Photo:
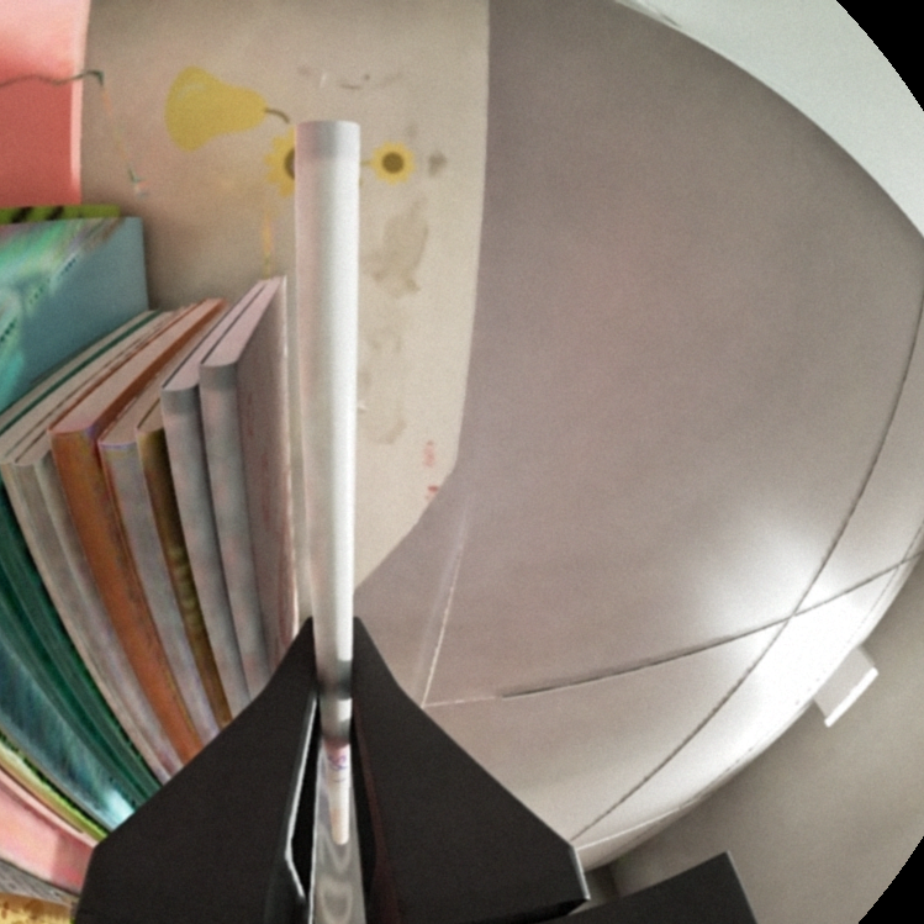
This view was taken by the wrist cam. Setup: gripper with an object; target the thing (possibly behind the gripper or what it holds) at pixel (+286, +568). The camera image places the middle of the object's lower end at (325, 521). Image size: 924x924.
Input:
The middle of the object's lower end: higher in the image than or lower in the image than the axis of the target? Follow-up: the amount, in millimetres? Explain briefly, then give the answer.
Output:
Leading end at (325, 521), target at (286, 568)
Gap along the axis ≈ 15.5 mm
Pushed straight on, it lands at (280, 521)
Its miss has a component of 46.2 px toward the top of the picture
Scale that way ≈ 2.66 px/mm
Offset = 46.2 / 2.66 = 17.4 mm
Final answer: Higher, 17.4 mm
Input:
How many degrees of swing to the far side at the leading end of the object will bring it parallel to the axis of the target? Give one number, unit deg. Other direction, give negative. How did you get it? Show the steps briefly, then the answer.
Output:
If it were straight, the object would be seen about 92° from end-on
It's seen about 89° from end-on
Its rear end leans 92 - 89 = 3° to the near side, so its leading end points to the far side
Final answer: -3
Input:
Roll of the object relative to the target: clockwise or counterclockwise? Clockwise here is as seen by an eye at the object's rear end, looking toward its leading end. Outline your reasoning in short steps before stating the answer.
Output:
Across its leading end, its midline runs from (320, 178) to (331, 689)
Matched to the target, that would run from (321, 180) to (331, 697)
So it's rolled about 3° counterclockwise
Final answer: Counterclockwise
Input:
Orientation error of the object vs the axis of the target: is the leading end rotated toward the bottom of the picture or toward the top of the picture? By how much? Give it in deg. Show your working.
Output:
Leading end at (325, 521)
10 mm back along its center line: (355, 521)
If it were straight, that would be at (355, 520)
The difference has a component of 0.5 px toward the bottom of the picture
At about 2.91 px/mm, that's 0.5 / 2.91 = 0.2 mm
Its rear end leans asin(0.2 / 10) = 1° that way, so its leading end points toward the top of the picture
Final answer: Up, 1°
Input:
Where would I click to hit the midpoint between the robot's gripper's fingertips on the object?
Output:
(334, 635)
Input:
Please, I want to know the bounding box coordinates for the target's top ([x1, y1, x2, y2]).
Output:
[238, 273, 301, 839]
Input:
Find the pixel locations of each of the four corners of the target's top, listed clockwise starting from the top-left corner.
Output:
(287, 273), (298, 611), (301, 839), (238, 362)
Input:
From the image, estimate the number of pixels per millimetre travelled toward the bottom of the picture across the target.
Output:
2.4
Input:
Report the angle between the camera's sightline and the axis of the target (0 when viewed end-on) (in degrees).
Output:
87°
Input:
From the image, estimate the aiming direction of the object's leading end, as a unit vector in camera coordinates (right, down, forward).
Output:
[-1.00, 0.01, -0.03]
